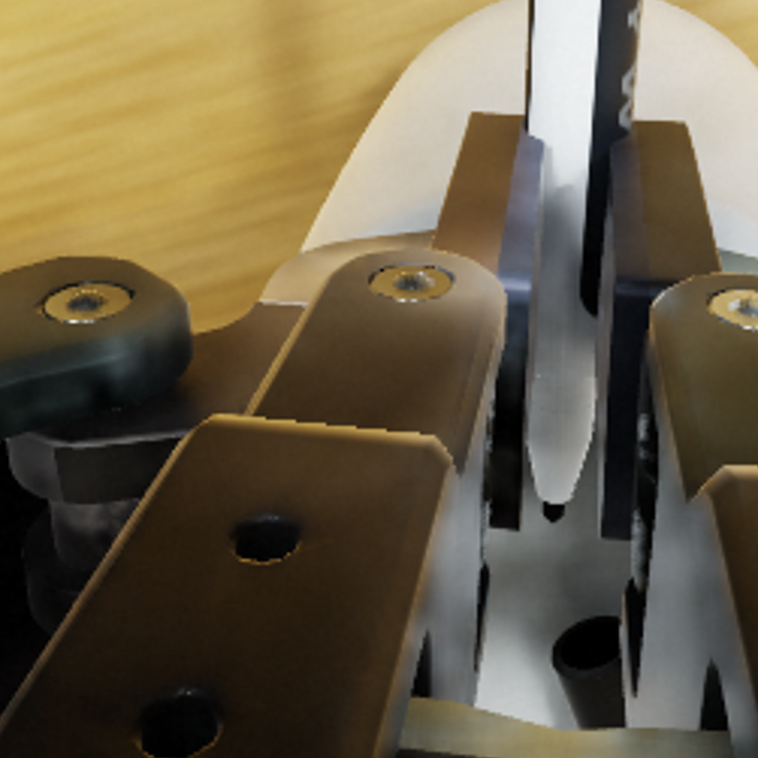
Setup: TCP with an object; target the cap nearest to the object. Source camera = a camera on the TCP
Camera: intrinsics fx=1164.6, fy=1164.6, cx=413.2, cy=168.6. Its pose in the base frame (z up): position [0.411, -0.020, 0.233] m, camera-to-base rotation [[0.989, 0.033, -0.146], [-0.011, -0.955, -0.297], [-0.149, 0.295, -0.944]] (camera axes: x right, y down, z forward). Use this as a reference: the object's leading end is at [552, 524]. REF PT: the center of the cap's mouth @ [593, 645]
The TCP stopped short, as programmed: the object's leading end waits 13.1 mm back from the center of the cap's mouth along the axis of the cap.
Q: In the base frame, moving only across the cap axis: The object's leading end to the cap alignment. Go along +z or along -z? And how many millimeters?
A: +z, 3.6 mm
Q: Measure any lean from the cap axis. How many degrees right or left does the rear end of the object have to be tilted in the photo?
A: 20° left.
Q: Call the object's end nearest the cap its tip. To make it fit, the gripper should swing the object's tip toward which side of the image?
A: Right
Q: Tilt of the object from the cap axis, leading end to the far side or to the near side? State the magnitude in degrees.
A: far side, 11°
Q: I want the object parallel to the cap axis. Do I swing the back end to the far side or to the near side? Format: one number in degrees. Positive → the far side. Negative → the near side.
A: 11
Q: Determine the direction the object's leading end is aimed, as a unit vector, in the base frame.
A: [-0.03, -1.00, -0.09]
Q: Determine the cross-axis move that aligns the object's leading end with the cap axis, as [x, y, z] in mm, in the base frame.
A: [0.2, 0.1, 3.6]
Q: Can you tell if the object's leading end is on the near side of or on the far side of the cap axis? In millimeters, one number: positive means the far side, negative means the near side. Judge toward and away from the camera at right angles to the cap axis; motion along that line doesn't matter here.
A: 3.5
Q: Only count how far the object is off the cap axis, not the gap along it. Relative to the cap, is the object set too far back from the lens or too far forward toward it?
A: Too far back from the lens, 3.5 mm.
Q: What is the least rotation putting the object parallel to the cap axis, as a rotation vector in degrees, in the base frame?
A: [-5, -2, 22]
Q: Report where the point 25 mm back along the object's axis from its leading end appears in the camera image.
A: [564, 322]
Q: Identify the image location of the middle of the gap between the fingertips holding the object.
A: [572, 217]
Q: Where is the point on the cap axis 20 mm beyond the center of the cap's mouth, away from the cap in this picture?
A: [531, 487]
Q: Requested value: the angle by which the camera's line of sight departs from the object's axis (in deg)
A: 51°
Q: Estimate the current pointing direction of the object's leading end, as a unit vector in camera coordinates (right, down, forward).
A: [0.00, 0.92, 0.38]
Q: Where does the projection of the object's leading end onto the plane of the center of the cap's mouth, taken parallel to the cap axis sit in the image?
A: [591, 623]
